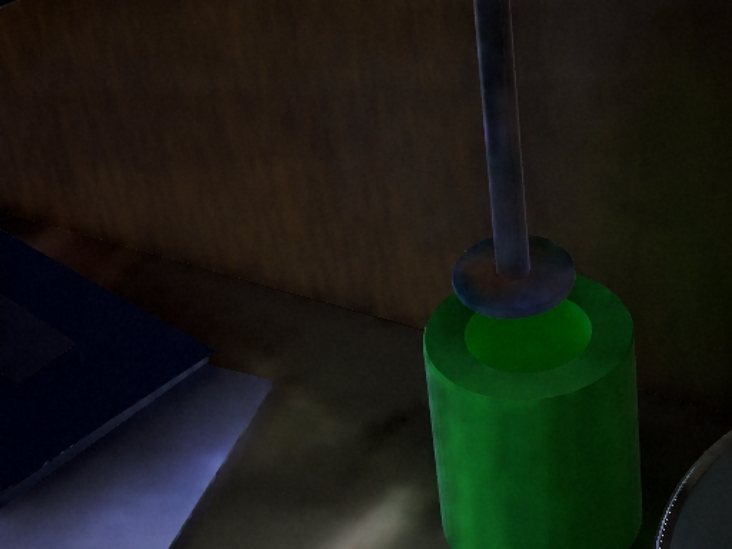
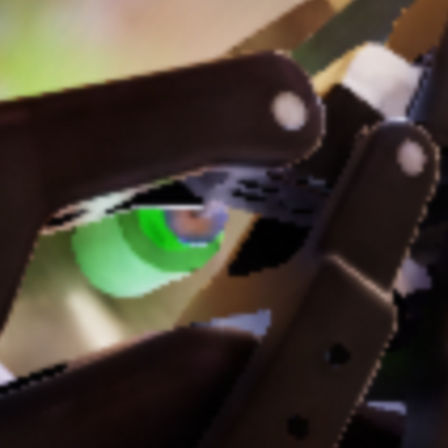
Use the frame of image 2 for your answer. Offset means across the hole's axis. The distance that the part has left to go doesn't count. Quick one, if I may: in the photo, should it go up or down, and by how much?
Up, 1.9 mm
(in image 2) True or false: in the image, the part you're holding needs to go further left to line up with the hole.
True
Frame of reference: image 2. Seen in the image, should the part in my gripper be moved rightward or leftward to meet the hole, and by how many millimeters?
Leftward, 0.9 mm
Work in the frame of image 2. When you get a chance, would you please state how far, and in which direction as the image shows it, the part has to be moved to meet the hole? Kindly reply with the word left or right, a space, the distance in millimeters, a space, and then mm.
left 0.9 mm
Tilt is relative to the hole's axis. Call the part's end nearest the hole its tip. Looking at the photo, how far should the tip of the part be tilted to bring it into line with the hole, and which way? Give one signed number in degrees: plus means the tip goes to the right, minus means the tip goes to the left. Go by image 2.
2°
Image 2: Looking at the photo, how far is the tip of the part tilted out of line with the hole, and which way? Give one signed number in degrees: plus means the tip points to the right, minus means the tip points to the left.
-2°
